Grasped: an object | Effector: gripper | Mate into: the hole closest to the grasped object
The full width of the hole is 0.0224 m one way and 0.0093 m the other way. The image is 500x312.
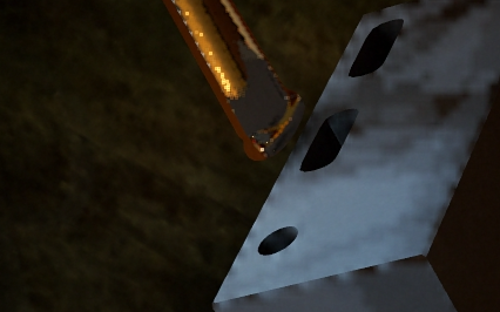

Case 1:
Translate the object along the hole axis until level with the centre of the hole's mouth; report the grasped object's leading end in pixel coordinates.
x=286, y=146
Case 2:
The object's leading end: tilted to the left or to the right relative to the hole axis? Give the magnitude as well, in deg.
0°
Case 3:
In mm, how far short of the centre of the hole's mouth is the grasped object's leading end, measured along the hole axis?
1.8 mm
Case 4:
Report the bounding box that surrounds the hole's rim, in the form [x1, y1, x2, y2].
[299, 108, 358, 172]
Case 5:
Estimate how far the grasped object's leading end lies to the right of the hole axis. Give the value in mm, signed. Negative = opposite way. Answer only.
-8.7
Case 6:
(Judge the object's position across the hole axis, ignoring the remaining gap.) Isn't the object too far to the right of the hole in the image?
No
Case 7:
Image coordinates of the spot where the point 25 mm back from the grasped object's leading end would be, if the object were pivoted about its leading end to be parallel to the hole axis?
x=227, y=46
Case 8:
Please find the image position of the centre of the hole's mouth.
x=329, y=139
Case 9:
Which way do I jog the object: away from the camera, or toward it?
toward
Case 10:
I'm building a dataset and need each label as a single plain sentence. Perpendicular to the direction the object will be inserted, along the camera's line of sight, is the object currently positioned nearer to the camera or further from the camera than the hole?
It is positioned further from the camera.
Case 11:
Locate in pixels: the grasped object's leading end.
x=282, y=140
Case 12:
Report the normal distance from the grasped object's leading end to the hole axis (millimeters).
11.8 mm
